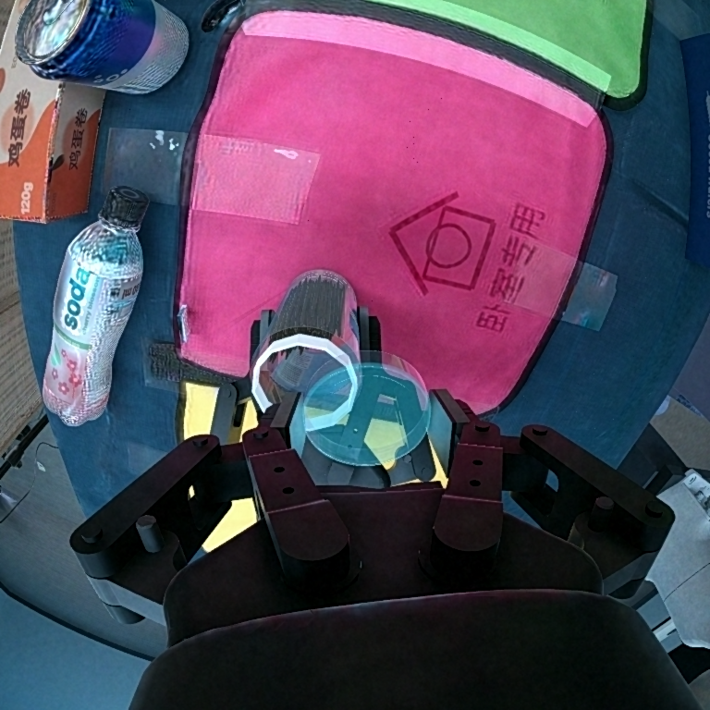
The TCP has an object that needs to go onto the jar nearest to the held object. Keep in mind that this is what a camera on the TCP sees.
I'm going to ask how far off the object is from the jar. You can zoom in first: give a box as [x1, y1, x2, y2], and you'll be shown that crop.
[200, 200, 550, 550]
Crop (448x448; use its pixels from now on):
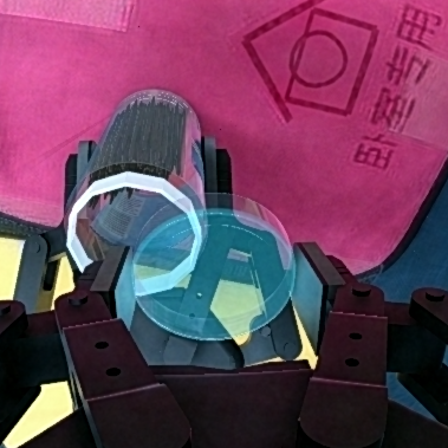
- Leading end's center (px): (212, 261)
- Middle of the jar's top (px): (132, 244)
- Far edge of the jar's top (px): (132, 295)
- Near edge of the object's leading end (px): (220, 191)
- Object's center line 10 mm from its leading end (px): (213, 279)
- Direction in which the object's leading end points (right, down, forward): [-0.02, -0.48, 0.88]
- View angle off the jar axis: 35°
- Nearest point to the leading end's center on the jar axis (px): (130, 253)
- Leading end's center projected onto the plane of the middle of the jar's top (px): (212, 252)

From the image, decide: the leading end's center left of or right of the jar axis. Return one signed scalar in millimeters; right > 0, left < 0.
+28

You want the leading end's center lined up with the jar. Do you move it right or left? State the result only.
Left

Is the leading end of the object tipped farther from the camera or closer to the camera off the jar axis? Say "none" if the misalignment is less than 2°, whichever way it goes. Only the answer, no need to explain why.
none

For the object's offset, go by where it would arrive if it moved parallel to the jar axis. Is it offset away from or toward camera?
Away

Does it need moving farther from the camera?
No.
